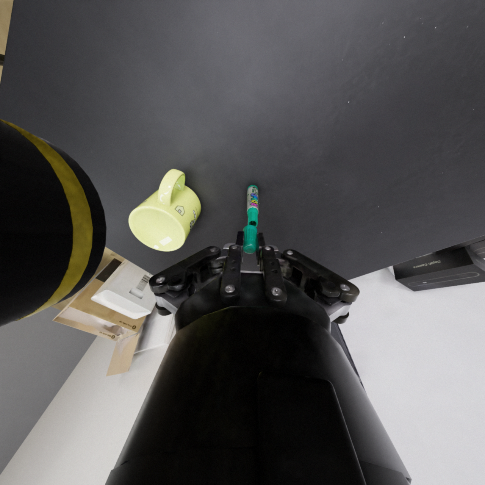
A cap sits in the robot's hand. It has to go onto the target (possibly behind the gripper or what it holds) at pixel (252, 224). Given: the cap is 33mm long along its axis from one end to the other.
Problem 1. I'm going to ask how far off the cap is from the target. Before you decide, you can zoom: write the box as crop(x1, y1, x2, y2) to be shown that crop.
crop(200, 190, 300, 290)
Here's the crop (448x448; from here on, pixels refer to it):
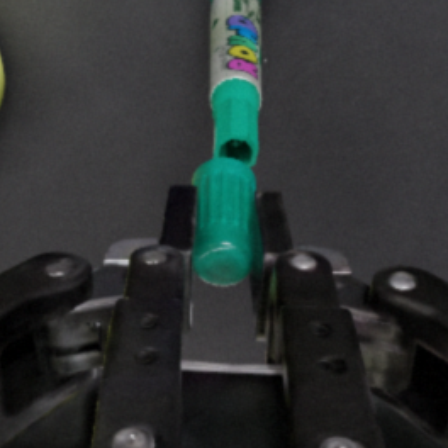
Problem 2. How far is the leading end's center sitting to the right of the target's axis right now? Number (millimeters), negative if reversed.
-3
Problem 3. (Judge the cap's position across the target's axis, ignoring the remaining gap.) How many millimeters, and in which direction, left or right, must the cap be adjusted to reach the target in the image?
3 mm, right
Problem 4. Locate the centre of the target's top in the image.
(235, 154)
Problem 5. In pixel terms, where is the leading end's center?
(223, 183)
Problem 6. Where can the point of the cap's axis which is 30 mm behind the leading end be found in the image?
(221, 260)
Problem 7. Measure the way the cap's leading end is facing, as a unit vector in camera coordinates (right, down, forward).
[0.05, -0.66, 0.75]
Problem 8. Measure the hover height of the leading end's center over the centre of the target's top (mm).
14 mm
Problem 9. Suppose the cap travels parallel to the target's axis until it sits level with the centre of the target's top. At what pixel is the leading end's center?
(223, 155)
